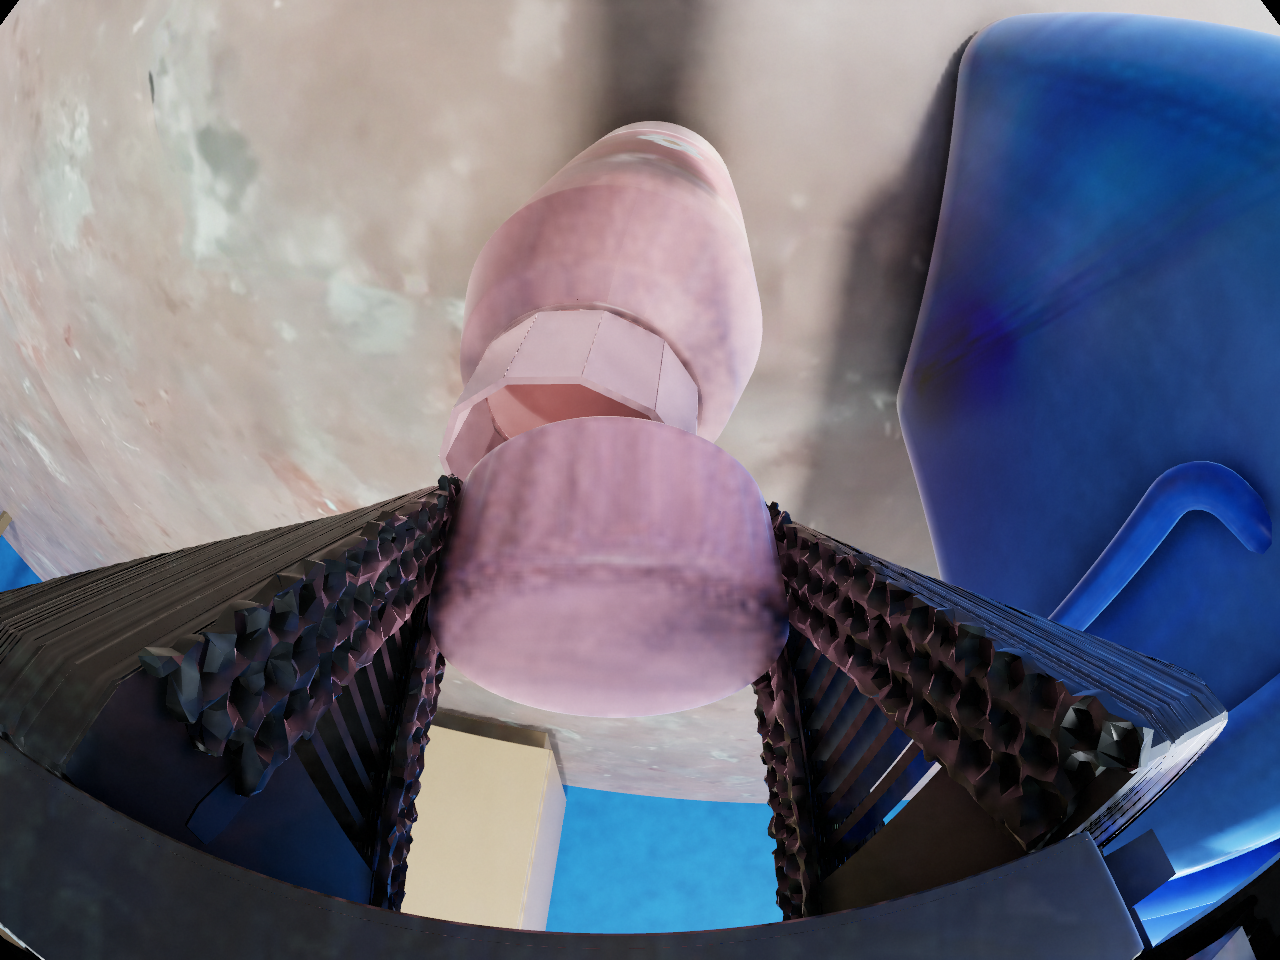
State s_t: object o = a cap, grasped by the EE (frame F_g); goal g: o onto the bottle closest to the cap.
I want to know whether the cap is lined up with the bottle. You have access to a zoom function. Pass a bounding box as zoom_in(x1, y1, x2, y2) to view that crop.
zoom_in(360, 200, 910, 750)
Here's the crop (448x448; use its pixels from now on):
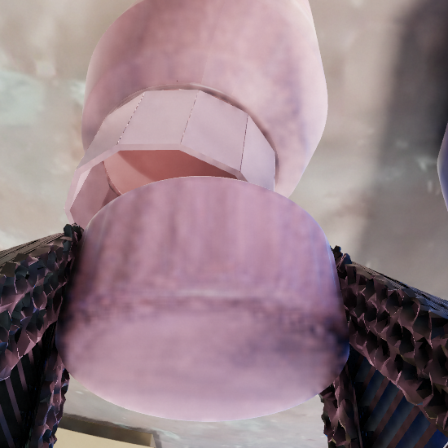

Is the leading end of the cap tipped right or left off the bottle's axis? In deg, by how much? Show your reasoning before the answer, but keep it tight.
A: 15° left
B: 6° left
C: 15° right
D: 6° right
Leading end at (204,267)
20 mm back along its center line: (202,350)
If it were straight, that would be at (190,349)
The difference has a component of 12.1 px right
At about 5.38 px/mm, that's 12.1 / 5.38 = 2.2 mm
Its tail end leans asin(2.2 / 20) = 6° that way, so its leading end points left
=> B

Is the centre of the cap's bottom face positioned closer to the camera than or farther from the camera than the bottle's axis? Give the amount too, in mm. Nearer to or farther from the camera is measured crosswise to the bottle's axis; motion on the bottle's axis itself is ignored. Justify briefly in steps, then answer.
Leading end at (204,267), bottle at (166,231)
Gap along the axis ≈ 6.5 mm
Pushed straight on, it lands at (208,245)
Its miss has a component of 3.8 px farther from the camera
Scale that way ≈ 3.05 px/mm
Offset = 3.8 / 3.05 = 1.2 mm
=> 1.2 mm farther
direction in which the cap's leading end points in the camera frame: [-0.01, -0.72, 0.70]
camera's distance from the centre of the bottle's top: 9.7 cm
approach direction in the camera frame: [0.10, -0.70, 0.70]
